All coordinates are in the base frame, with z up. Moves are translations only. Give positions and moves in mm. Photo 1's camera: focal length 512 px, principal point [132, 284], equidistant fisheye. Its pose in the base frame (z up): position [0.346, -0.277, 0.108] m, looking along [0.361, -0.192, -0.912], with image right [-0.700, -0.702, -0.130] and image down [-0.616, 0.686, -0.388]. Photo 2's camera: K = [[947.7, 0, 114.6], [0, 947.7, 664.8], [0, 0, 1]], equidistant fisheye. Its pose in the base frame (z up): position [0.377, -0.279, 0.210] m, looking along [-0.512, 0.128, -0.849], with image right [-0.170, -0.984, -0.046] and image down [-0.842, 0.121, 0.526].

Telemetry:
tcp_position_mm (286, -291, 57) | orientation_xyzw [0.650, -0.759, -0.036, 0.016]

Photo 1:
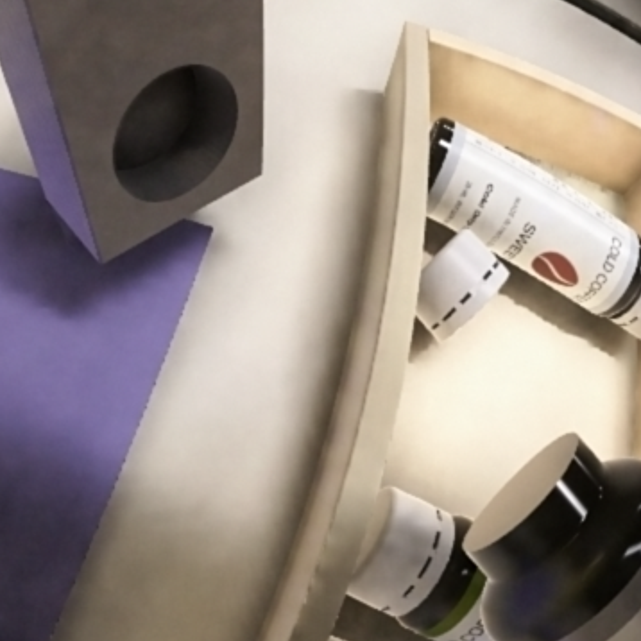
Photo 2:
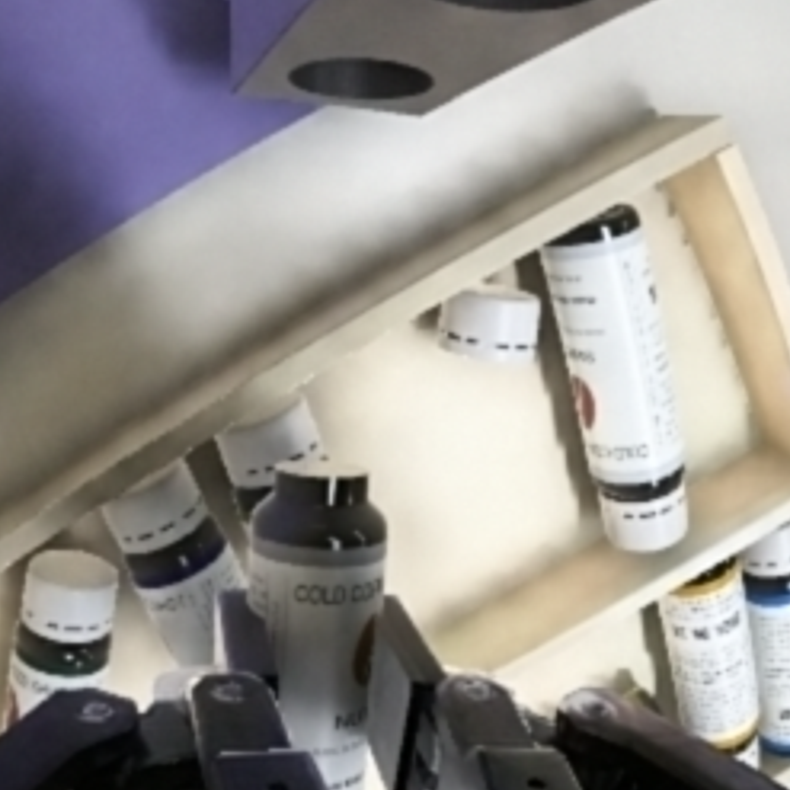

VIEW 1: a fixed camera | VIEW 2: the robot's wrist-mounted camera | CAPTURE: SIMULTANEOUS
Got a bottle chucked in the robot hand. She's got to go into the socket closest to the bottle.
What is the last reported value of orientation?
[0.650, -0.759, -0.036, 0.016]
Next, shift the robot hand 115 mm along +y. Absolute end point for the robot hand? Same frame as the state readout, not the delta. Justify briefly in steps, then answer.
Now at (286, -291, 57)
Move by (0, 115, 0)
x: 286 + 0 = 286
y: -291 + 115 = -176
z: 57 + 0 = 57
Answer: (286, -176, 57)
